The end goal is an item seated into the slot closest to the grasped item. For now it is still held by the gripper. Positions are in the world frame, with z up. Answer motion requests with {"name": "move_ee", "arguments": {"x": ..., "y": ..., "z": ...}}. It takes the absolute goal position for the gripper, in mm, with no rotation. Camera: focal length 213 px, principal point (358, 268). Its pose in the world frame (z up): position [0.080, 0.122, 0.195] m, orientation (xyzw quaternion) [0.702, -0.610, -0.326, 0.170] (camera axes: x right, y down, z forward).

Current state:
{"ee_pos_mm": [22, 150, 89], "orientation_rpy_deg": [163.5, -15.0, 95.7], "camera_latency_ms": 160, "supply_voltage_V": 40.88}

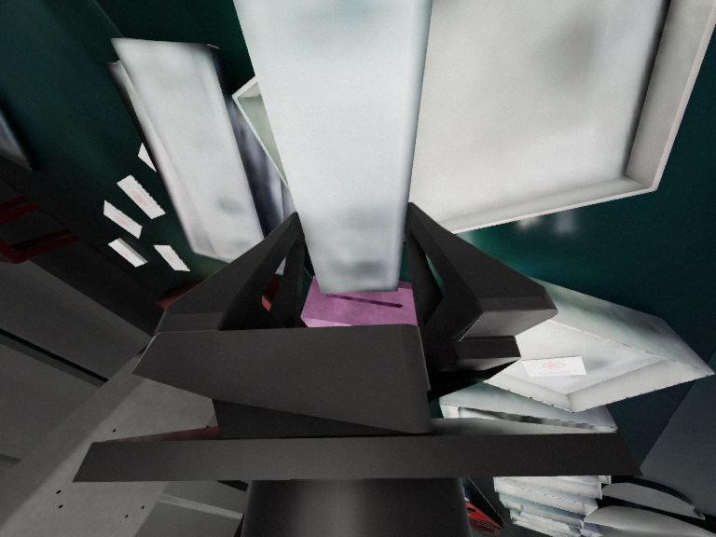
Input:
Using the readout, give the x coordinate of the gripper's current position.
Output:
22
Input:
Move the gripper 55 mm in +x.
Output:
{"name": "move_ee", "arguments": {"x": 77, "y": 150, "z": 89}}
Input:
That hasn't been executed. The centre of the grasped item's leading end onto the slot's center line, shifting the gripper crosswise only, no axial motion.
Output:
{"name": "move_ee", "arguments": {"x": 21, "y": 145, "z": 93}}
